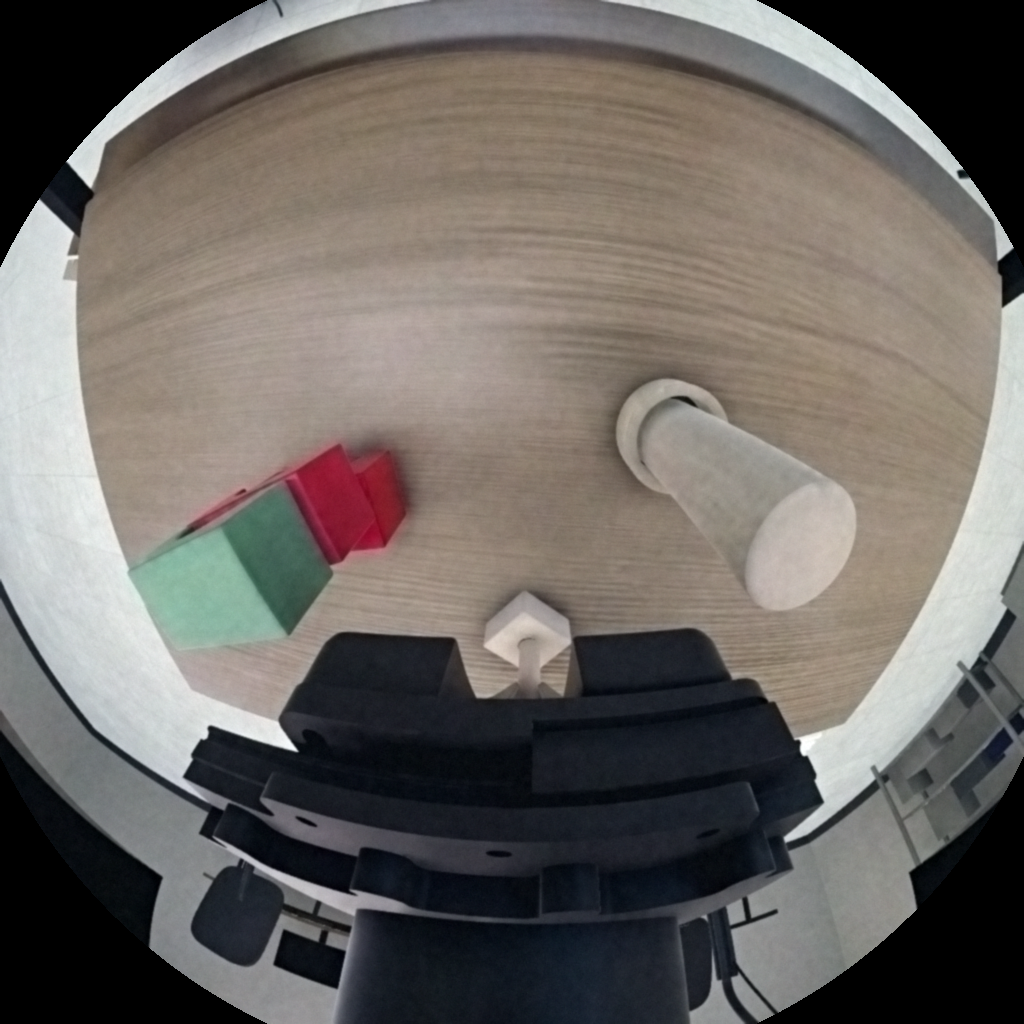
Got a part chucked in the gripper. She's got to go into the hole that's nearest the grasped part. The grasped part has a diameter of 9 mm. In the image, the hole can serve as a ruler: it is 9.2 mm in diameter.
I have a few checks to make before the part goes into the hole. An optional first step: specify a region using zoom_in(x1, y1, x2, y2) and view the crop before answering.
zoom_in(480, 600, 590, 710)
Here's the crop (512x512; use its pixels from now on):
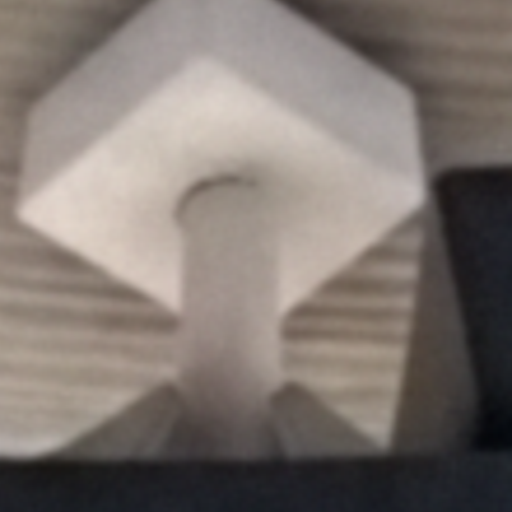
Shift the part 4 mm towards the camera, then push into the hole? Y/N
No. That move goes the wrong way. Move the part 4 mm away from the camera. Then guide it straight in.
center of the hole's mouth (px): [225, 216]
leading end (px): [230, 212]
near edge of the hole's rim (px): [226, 181]
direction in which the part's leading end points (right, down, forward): [0.04, -0.44, 0.90]
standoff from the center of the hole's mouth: 4 mm
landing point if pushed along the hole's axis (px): [230, 187]
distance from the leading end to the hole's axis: 4 mm
